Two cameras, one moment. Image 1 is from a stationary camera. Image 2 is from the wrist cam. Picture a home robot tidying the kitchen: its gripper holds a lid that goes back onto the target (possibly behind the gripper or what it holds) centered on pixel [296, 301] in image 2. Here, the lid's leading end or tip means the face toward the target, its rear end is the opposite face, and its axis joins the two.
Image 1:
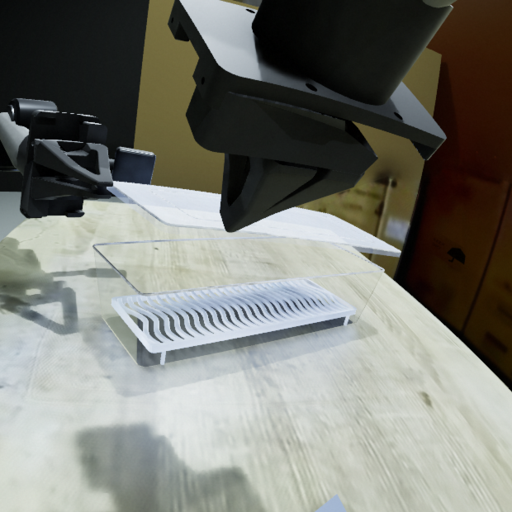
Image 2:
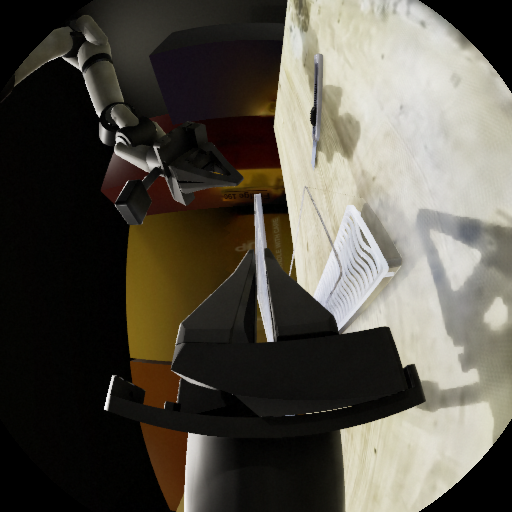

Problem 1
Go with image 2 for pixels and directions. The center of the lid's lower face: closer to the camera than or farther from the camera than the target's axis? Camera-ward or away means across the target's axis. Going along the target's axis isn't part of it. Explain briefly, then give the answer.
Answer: Image 2: leading end at (272, 308), target at (296, 301)
Image 1: leading end at (275, 222), target at (257, 256)
Let g be the gap along the axis, d the offset away from image 2's camera, and s the offset downward in image 2
s ≈ 5.5 mm
In image 2 it looks 33.4 mm out along the axis: 0.98 g + 0.21 d = 33.4
In image 1 it looks 10.0 mm across the axis (right is positive): 0.96 d - 0.29 s = 10.0
Solving: g = 31.5 mm, d = 12.1 mm
Answer: Farther

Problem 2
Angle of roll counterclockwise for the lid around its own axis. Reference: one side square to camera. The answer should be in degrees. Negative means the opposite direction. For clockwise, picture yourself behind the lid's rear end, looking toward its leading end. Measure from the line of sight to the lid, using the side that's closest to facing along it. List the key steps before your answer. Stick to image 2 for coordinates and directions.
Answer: Across its leading end, its midline runs from (269, 274) to (274, 348)
Square to the camera, that would run from (269, 267) to (274, 348)
So it's rolled about 25° counterclockwise
Answer: 25

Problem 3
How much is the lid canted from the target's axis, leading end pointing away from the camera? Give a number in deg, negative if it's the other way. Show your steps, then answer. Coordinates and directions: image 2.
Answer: If it were straight, the lid would be seen about 85° from end-on
It's seen about 91° from end-on
Its rear end leans 91 - 85 = 6° farther from the camera, so its leading end points closer to the camera
Answer: -6
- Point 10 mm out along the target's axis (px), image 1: (260, 245)
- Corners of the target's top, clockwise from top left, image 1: (89, 244), (318, 236), (387, 270), (140, 295)
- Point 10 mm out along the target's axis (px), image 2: (289, 302)
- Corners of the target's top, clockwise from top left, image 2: (304, 182), (343, 272), (289, 361), (281, 310)
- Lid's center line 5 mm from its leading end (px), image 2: (268, 308)
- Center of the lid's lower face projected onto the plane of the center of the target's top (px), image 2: (295, 305)
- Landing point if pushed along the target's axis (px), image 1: (269, 255)

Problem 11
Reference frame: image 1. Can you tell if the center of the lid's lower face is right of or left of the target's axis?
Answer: Right

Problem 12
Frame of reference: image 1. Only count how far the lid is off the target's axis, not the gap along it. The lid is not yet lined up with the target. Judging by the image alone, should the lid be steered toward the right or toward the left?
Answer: Toward the left
